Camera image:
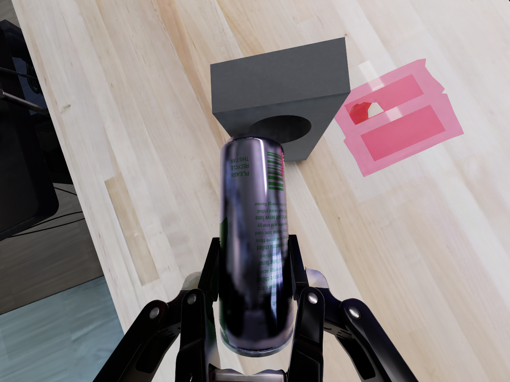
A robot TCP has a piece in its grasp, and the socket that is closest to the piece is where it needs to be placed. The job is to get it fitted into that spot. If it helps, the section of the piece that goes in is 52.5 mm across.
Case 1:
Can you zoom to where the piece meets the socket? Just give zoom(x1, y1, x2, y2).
zoom(100, 82, 400, 382)
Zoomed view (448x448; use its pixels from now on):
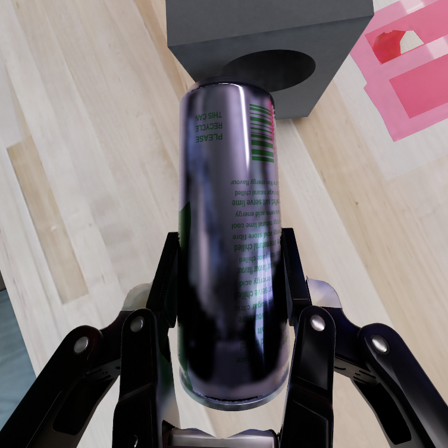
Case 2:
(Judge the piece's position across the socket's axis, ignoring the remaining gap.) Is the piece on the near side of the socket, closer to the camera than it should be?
Yes
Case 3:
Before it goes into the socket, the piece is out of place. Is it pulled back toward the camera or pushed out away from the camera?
Pulled back
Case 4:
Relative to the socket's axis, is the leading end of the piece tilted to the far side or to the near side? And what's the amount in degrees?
6° to the far side
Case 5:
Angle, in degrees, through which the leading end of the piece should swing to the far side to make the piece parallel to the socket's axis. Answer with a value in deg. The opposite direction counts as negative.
-6
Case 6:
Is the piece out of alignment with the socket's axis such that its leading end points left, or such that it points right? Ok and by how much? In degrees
1° right
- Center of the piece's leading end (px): (226, 95)
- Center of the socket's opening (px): (265, 75)
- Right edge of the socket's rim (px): (314, 71)
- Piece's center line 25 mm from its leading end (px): (227, 138)
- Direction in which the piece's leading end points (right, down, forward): [-0.03, -0.98, 0.17]
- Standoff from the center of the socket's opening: 0.0106 m
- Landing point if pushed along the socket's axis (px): (225, 77)
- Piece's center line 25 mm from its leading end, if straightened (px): (229, 139)
